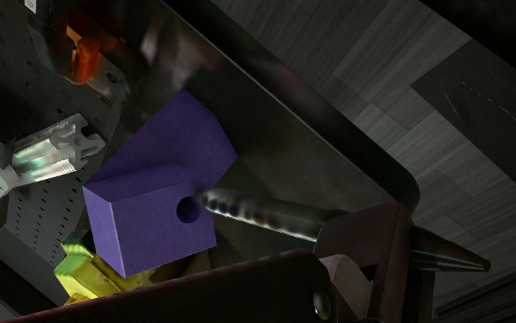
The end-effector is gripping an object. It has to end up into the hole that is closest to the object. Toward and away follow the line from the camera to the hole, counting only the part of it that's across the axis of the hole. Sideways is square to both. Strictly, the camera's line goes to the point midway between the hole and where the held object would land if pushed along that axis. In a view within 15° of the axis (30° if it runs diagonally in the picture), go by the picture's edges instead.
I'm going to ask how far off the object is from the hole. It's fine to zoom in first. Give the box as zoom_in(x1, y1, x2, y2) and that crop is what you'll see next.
zoom_in(150, 130, 250, 230)
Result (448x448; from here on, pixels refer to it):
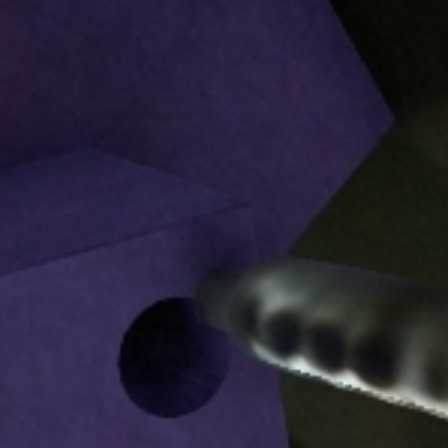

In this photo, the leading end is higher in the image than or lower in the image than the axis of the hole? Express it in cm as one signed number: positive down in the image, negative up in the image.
-0.69

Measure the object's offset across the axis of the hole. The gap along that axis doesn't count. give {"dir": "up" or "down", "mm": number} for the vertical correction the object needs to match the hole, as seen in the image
{"dir": "down", "mm": 6.9}

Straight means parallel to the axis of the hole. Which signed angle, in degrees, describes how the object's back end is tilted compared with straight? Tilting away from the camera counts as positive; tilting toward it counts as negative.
-7°

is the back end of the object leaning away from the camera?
no

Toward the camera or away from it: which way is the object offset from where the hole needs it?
Away

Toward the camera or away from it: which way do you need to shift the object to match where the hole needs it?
Toward

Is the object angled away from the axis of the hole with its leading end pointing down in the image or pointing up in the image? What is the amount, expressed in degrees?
Down, 3°

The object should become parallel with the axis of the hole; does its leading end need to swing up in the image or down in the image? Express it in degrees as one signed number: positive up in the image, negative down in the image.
3
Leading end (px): [225, 298]
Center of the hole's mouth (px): [175, 357]
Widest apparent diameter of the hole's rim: 125 px
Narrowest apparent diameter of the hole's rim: 109 px
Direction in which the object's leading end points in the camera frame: [-0.47, -0.04, 0.88]
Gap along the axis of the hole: 0.16 cm
